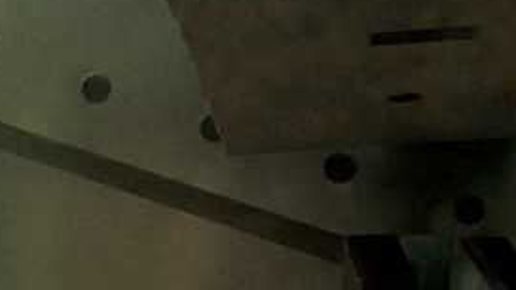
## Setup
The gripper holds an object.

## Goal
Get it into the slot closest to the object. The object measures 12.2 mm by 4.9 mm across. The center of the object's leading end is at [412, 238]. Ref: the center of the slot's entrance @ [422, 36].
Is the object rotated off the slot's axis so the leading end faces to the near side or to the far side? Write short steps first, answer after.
If it were straight, the object would be seen about 83° from end-on
It's seen about 80° from end-on
Its back end leans 83 - 80 = 3° to the near side, so its leading end points to the far side
Answer: far side
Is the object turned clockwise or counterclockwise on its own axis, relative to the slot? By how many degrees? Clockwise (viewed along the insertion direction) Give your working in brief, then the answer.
Across its leading end, its midline runs from [374, 238] to [449, 238]
Matched to the slot, that would run from [373, 240] to [451, 236]
So it's rolled about 12° clockwise
Answer: 12° clockwise
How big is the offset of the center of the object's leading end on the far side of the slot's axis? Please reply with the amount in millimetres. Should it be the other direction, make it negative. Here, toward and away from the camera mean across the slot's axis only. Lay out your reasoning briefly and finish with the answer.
Leading end at [412, 238], slot at [422, 36]
Gap along the axis ≈ 26.7 mm
Pushed straight in, it lands at [397, 52]
Its miss has a component of 14.1 px to the far side
Scale that way ≈ 1.94 px/mm
Offset = 14.1 / 1.94 = 7.3 mm
Answer: 7.3
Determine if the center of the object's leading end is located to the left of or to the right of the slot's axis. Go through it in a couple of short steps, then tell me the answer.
Leading end at [412, 238], slot at [422, 36]
Gap along the axis ≈ 26.7 mm
Pushed straight in, it lands at [397, 52]
Its miss has a component of 26.4 px left
Scale that way ≈ 7.35 px/mm
Offset = 26.4 / 7.35 = 3.6 mm
Answer: left
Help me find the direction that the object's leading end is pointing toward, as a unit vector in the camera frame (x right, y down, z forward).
[-0.02, -0.97, 0.23]
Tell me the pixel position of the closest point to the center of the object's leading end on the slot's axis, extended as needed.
[438, 229]
